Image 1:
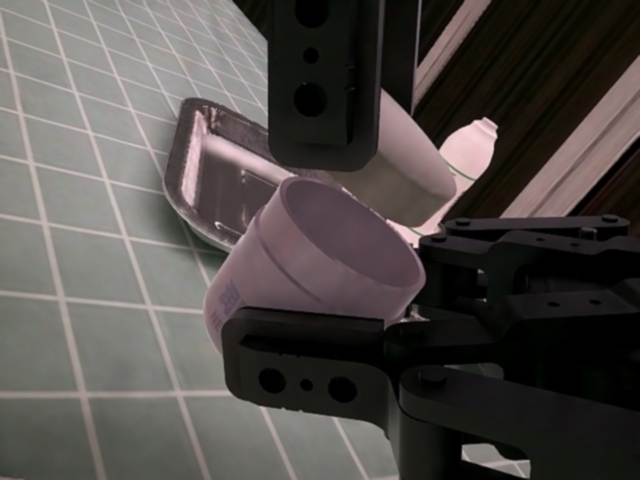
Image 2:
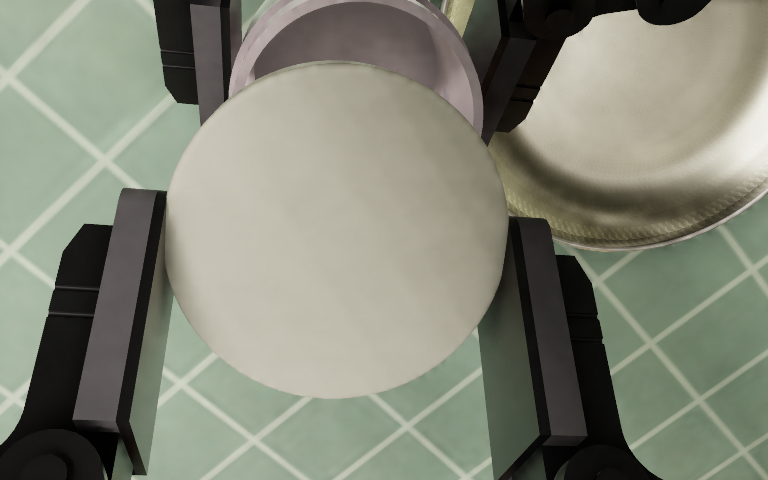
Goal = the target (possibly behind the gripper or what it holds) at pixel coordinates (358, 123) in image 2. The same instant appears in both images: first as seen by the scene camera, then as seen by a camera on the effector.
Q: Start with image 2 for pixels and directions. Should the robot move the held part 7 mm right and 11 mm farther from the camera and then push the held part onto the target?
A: No. That move goes the wrong way. Tilt the held part's rear end 2 deg left and 10 deg farther from the camera, pivoting on its leading end. Move the held part 7 mm right and 11 mm closer to the camera. Then push it straight on.
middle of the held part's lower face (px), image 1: (351, 148)
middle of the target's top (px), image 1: (354, 230)
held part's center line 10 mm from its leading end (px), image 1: (379, 120)
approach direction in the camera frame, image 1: [-0.53, 0.75, 0.41]
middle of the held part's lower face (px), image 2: (335, 223)
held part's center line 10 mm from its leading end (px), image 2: (339, 239)
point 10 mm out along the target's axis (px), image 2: (362, 140)
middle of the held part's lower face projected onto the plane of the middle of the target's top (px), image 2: (332, 188)
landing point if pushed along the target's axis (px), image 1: (318, 197)
